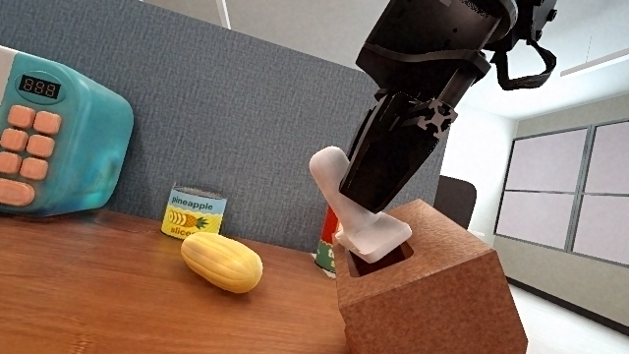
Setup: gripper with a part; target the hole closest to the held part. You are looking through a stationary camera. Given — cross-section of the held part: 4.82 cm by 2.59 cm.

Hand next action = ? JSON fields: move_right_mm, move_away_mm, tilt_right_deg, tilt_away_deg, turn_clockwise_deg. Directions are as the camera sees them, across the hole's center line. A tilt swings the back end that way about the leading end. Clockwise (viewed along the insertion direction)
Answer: {"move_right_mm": -0.4, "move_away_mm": -0.6, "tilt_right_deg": 7, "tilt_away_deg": -1, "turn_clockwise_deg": 18}
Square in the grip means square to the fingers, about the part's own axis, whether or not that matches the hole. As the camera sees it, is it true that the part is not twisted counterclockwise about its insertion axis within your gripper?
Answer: No
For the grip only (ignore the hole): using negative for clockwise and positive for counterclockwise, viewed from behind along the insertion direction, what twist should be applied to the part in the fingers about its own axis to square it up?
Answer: -16°
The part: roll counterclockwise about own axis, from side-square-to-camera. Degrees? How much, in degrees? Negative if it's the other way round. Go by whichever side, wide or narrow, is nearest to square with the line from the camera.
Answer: +16
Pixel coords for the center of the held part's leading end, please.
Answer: [371, 238]
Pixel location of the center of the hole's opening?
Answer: [372, 243]
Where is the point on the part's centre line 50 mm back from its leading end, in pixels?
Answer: [324, 157]
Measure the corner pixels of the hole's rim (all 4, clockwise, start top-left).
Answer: [342, 236], [388, 217], [417, 255], [351, 280]
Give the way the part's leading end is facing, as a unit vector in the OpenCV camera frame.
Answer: [0.50, 0.86, 0.11]
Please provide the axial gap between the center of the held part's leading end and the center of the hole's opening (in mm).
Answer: 2.7 mm
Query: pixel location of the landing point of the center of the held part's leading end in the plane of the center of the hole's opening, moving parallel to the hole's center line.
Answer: [373, 243]
